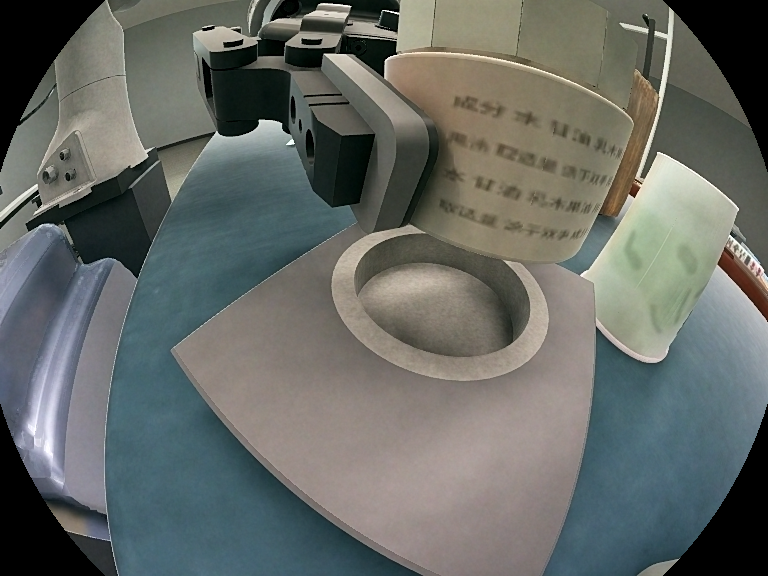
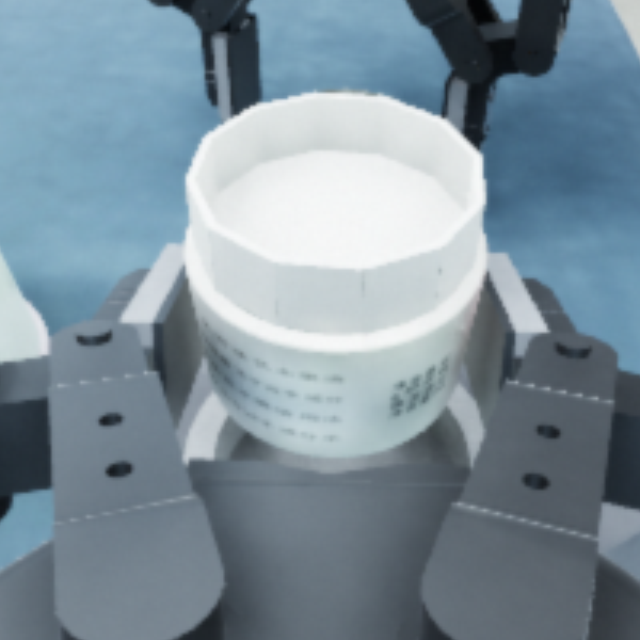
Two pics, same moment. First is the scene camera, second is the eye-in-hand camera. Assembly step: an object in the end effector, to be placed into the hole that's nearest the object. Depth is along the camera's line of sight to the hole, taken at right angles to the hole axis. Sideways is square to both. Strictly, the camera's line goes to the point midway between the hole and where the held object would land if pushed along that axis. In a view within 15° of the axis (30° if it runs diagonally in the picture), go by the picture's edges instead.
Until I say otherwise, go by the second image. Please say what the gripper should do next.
Shift the object 2 mm right and 4 mm towards the camera. Then guide it straight in.
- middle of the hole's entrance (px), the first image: (446, 280)
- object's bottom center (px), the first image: (484, 205)
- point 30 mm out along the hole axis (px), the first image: (470, 183)
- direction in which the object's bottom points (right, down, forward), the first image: [-0.07, 0.75, 0.66]
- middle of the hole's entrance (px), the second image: (342, 453)
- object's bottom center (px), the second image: (334, 353)
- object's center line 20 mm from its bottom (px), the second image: (335, 278)
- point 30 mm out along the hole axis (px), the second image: (345, 356)
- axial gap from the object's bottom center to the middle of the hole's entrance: 26 mm
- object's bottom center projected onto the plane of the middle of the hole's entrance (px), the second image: (332, 436)
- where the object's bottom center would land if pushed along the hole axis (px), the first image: (460, 287)
